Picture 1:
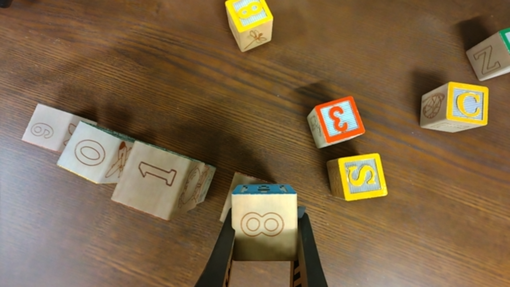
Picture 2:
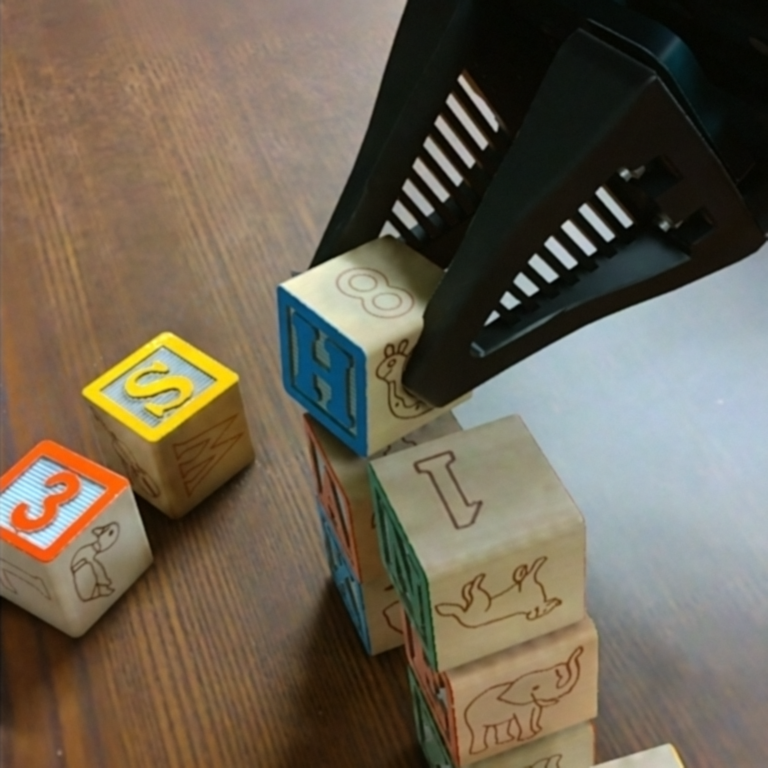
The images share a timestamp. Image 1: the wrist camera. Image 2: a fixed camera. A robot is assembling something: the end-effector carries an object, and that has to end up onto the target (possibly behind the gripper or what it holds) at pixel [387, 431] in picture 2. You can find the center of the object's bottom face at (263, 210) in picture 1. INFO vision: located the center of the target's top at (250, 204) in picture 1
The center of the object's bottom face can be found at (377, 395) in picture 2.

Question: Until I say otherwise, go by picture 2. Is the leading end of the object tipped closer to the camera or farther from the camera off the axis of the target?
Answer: closer

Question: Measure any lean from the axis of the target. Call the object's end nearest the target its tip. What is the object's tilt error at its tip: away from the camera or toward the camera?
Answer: The tip is off by 3° toward the camera.

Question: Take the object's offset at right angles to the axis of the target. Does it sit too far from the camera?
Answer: Yes.

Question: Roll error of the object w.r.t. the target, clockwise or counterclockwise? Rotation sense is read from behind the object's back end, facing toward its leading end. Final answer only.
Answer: counterclockwise

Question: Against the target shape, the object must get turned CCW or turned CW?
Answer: CW

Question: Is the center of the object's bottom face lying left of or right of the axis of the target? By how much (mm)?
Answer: 1 mm left

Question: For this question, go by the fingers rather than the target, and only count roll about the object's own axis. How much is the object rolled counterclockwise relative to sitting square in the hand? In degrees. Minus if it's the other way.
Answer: 5

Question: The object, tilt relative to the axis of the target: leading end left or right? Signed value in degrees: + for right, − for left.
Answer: -5

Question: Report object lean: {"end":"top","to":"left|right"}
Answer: {"end":"top","to":"right"}
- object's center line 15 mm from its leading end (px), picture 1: (264, 218)
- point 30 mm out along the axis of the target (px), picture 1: (248, 211)
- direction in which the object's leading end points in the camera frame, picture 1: [0.03, 0.04, 1.00]
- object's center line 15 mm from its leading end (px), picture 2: (376, 342)
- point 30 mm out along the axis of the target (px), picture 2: (374, 327)
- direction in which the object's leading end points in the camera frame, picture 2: [0.00, 0.76, 0.65]
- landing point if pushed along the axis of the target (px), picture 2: (378, 405)
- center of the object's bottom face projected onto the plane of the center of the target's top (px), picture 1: (263, 210)

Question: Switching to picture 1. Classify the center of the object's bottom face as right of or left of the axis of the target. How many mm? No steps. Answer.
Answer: 7 mm right

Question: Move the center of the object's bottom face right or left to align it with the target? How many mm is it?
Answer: 7 mm left

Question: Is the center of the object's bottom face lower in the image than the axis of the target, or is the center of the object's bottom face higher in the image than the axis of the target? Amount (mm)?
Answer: 3 mm lower

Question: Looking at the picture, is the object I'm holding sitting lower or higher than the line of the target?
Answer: lower
